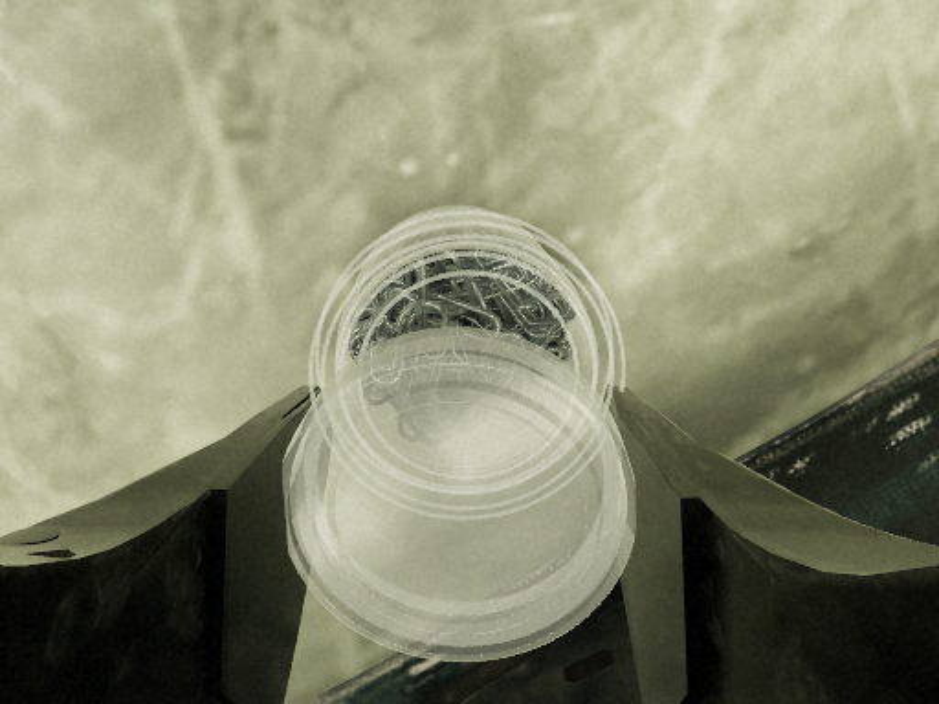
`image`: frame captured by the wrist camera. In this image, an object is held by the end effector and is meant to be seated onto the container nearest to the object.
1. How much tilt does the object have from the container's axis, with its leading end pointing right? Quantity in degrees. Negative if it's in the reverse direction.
6

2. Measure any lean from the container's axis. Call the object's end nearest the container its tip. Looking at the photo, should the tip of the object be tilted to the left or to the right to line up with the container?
To the left.

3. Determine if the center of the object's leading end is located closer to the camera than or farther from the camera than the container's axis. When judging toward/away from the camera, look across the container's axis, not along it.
farther

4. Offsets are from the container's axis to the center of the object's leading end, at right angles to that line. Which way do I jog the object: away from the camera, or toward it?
toward
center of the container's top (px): (469, 381)
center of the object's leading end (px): (459, 482)
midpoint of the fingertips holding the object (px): (462, 380)
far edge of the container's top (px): (483, 496)
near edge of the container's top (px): (453, 251)
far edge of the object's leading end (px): (478, 617)
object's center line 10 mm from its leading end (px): (456, 513)
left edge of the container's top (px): (338, 398)
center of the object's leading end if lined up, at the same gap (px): (473, 404)
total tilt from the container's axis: 6 degrees
